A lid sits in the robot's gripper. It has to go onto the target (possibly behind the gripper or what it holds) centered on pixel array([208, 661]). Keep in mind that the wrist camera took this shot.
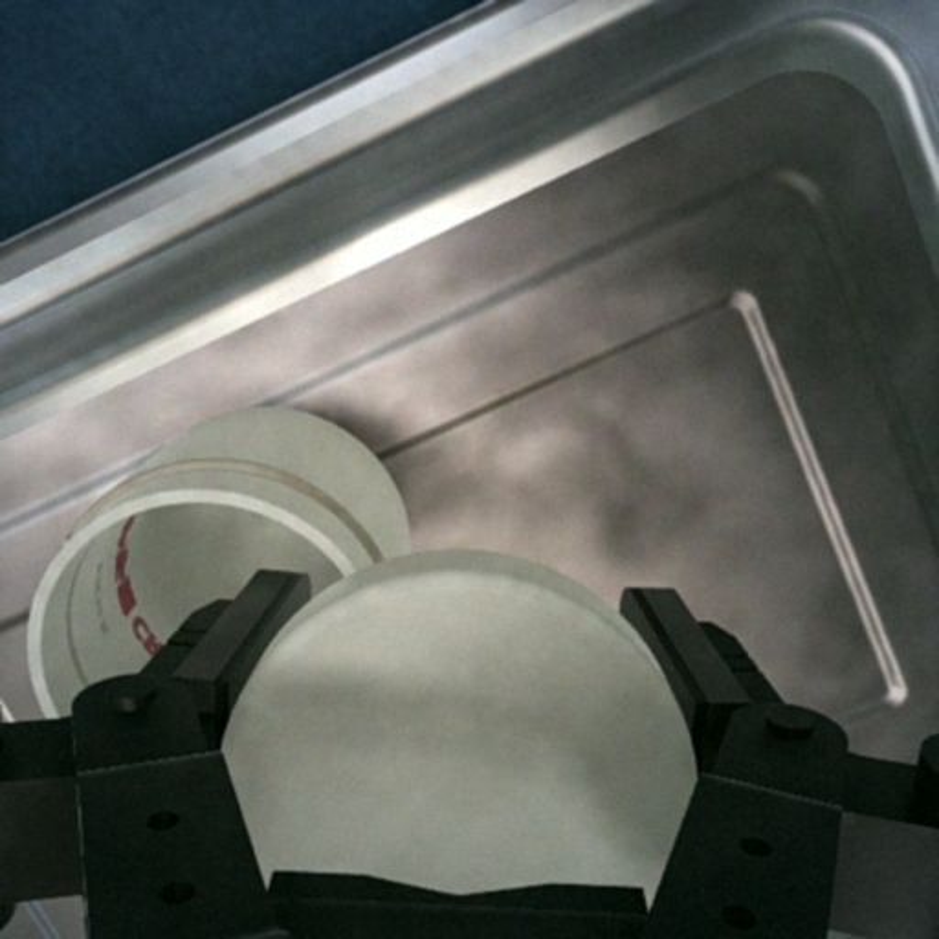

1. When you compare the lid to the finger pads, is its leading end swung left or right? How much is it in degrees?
right, 0.3°

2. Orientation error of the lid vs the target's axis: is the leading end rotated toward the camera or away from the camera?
away

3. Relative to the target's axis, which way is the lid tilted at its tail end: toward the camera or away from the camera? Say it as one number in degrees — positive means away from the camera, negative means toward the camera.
-5.7

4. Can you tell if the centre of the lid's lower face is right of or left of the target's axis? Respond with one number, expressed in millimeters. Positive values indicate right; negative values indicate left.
32.5
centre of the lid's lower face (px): (458, 765)
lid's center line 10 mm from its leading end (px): (456, 806)
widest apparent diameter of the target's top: 366 px
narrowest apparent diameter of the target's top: 327 px
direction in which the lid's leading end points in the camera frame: [0.01, -0.17, 0.99]
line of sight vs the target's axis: 29.0°
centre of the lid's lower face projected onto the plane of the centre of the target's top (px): (459, 725)
